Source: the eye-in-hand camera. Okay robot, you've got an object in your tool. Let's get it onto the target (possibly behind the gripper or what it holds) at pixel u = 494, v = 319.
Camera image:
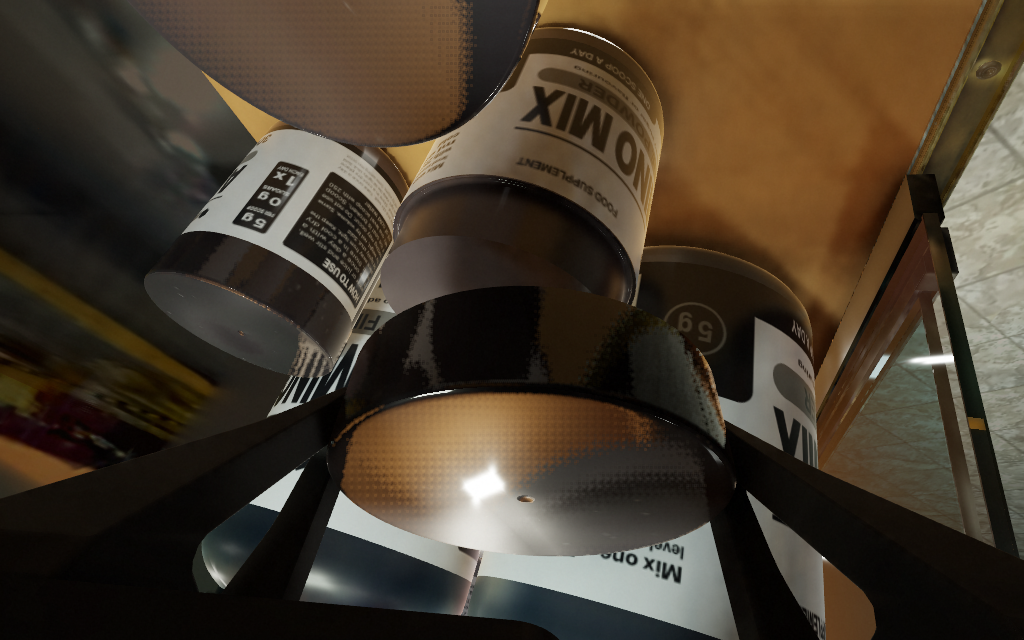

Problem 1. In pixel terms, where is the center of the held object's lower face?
(530, 407)

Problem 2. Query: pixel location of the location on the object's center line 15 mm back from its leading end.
(527, 460)

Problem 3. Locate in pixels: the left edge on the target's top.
(380, 283)

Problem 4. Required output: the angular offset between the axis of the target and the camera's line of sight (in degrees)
60

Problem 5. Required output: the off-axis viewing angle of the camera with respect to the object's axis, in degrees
59

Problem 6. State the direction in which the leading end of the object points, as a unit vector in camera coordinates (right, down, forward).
[0.07, -0.75, 0.66]

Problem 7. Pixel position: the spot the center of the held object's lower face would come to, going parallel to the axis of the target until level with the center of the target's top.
(561, 295)

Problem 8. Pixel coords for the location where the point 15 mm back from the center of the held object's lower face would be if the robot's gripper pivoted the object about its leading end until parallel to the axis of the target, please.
(515, 462)

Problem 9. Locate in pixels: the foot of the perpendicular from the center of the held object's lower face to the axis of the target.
(459, 417)

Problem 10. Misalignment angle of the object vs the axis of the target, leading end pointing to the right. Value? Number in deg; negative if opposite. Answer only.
-10

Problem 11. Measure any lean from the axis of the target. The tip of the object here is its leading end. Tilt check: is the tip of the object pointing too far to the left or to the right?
left

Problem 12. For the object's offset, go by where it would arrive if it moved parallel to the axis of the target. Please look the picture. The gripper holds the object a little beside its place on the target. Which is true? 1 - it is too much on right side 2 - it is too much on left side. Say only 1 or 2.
1

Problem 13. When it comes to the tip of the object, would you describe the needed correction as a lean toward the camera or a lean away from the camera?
Toward

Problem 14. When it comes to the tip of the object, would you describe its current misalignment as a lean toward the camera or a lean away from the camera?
Away

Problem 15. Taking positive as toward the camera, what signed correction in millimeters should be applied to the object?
-26 mm

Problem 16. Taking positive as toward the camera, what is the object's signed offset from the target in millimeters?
+26 mm

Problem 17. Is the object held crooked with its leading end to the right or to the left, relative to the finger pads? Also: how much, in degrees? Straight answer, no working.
0°
